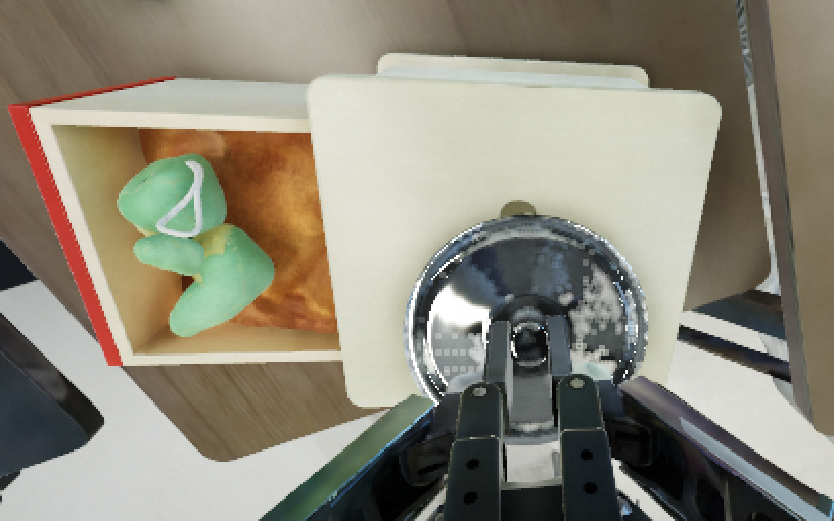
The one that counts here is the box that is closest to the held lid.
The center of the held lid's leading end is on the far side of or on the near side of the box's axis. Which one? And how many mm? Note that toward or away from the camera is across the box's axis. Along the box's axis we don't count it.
Far side, 22.5 mm
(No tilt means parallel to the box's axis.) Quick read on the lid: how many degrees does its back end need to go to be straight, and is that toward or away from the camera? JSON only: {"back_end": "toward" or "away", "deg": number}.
{"back_end": "away", "deg": 14}
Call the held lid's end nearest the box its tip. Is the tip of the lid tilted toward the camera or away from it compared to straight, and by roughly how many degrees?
Away from the camera, 14°
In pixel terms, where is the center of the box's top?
[518, 268]
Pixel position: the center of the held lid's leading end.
[528, 332]
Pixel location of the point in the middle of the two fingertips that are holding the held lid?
[529, 340]
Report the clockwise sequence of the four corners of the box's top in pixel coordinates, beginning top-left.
[299, 73], [726, 94], [665, 398], [348, 410]
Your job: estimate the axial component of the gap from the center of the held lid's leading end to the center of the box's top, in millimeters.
14.5 mm
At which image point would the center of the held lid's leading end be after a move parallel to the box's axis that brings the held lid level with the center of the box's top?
[526, 312]
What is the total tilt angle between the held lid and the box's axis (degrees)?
14 degrees
